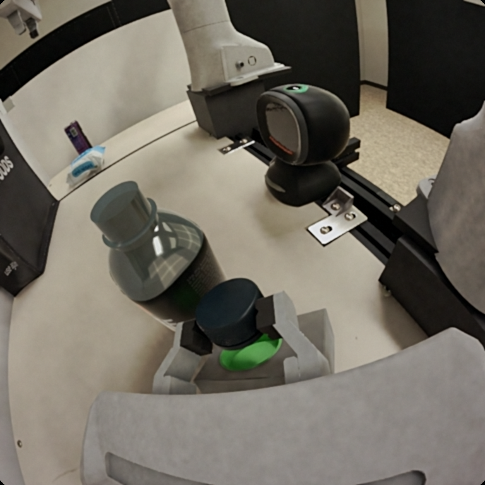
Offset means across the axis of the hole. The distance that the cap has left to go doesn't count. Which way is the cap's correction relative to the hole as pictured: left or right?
Left
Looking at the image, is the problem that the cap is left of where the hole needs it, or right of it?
It's right of it.
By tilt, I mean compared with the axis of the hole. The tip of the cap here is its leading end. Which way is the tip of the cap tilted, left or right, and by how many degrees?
Right, 7 degrees
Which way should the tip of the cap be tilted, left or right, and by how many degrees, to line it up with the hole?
Left, 7 degrees
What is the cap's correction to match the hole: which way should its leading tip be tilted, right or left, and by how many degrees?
Left, 7 degrees
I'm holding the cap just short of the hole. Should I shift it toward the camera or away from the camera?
I should shift it away from the camera.
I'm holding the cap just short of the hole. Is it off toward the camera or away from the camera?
It's off toward the camera.
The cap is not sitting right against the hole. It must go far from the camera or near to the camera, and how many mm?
Far from the camera, by 18.6 mm.
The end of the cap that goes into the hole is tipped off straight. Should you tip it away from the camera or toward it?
toward
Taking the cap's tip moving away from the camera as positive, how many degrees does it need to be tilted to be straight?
-16°
